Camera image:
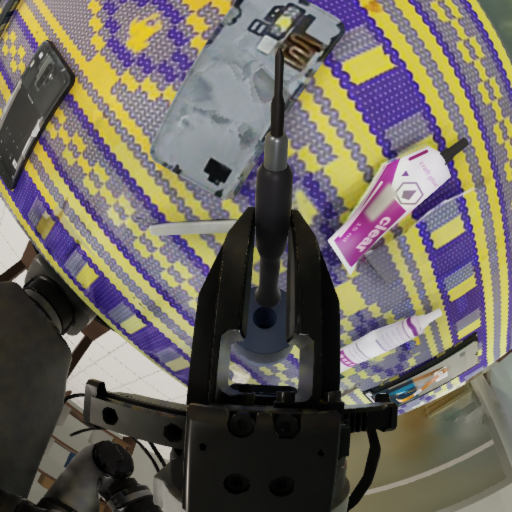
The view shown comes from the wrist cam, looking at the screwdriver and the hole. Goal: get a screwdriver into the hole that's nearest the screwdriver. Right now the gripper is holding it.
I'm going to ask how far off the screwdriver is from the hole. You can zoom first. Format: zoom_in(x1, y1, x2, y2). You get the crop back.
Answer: zoom_in(210, 250, 340, 380)
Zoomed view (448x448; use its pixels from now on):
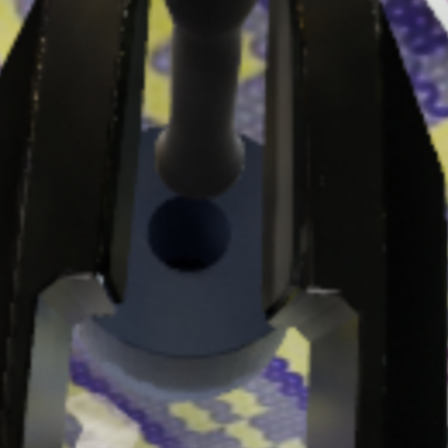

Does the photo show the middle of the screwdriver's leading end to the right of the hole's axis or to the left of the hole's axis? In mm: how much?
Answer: Right, 0.7 mm
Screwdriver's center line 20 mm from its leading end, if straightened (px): (204, 101)
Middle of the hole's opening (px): (188, 232)
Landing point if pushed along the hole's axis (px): (194, 212)
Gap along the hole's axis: 21.2 mm
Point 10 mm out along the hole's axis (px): (190, 211)

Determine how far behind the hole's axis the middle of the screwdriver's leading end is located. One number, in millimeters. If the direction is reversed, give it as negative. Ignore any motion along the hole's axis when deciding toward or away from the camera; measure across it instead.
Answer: +4.5

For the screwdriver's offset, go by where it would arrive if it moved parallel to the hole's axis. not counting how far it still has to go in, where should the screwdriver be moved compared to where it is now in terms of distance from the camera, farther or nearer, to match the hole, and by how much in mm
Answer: nearer, 4.5 mm
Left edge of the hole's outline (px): (146, 228)
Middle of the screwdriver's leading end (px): (199, 161)
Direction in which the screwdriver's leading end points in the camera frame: [0.01, 0.61, 0.79]
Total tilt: 1°
